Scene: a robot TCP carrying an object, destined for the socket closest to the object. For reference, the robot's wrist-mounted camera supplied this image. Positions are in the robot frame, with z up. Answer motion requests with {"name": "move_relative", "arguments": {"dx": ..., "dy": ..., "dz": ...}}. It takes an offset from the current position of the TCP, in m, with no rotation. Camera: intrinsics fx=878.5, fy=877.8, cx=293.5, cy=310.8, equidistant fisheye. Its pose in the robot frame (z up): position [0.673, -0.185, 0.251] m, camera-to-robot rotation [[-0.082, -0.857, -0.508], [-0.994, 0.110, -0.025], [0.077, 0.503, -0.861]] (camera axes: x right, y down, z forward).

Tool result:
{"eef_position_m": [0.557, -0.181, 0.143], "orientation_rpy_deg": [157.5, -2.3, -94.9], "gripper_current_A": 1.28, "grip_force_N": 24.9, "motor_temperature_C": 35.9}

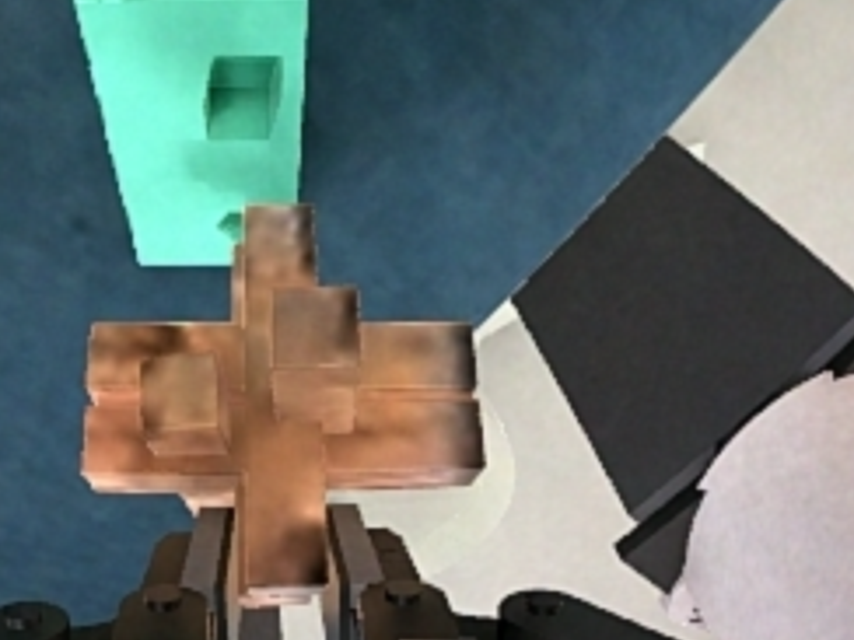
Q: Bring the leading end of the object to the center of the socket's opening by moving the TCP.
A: {"name": "move_relative", "arguments": {"dx": 0.025, "dy": 0.003, "dz": -0.019}}
